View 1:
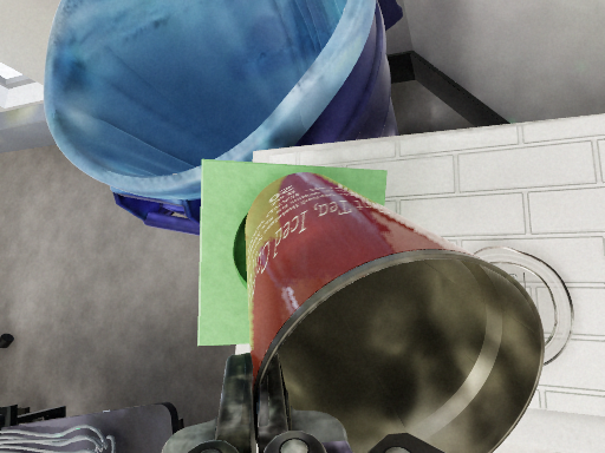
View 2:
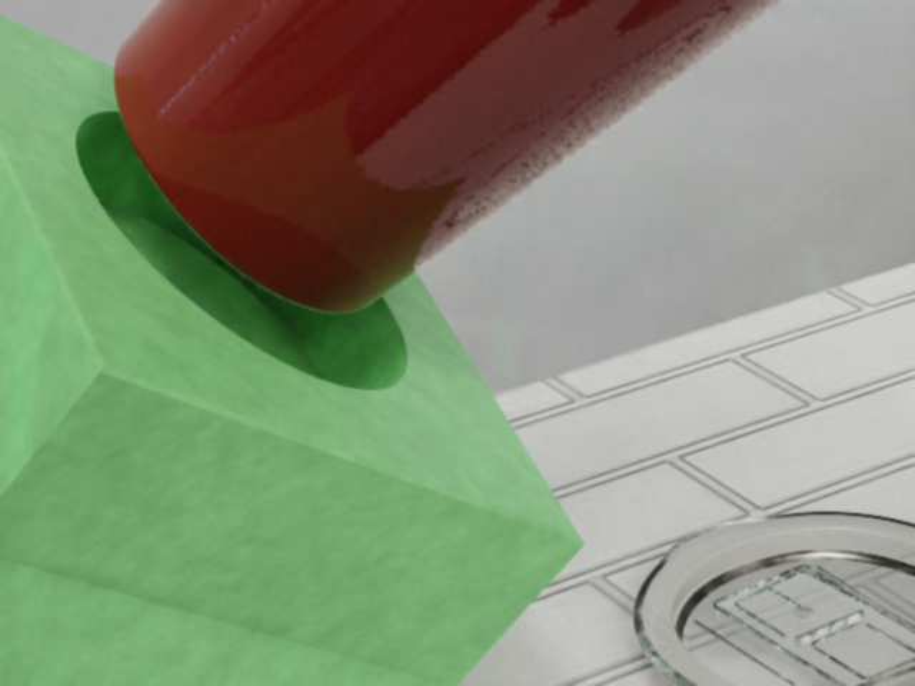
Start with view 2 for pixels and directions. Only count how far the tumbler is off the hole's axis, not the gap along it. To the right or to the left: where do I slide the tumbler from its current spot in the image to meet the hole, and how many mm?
To the right, 8.5 mm

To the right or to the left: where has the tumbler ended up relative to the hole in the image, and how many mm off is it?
To the left, 8.5 mm

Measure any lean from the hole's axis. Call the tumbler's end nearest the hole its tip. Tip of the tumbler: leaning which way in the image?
Left

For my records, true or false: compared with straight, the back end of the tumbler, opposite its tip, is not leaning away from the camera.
True

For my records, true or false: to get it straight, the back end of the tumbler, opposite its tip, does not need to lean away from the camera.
False

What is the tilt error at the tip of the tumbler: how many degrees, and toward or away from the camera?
8° away from the camera

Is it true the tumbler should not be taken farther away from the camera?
Yes

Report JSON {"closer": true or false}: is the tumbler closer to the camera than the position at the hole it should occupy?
{"closer": false}

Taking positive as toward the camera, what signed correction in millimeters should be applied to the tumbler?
+14.2 mm
